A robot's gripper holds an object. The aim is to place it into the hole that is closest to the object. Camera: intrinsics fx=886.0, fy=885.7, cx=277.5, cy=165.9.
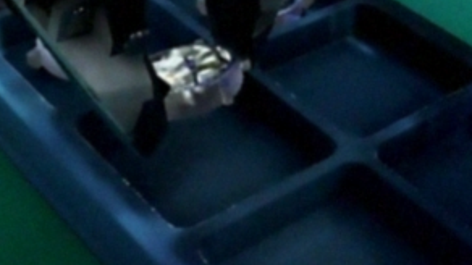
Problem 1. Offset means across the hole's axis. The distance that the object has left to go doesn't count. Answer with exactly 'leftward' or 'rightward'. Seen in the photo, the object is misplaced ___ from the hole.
leftward
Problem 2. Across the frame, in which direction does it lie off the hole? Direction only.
left
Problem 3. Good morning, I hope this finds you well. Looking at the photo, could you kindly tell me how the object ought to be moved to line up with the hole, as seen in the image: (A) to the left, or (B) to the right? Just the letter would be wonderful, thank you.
B
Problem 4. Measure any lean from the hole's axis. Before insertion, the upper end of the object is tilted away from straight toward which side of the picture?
Left
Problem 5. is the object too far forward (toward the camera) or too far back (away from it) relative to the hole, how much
too far back, 9 mm
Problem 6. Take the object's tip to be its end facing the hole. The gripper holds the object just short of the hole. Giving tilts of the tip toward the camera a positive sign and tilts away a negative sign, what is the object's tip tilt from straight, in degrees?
+12°
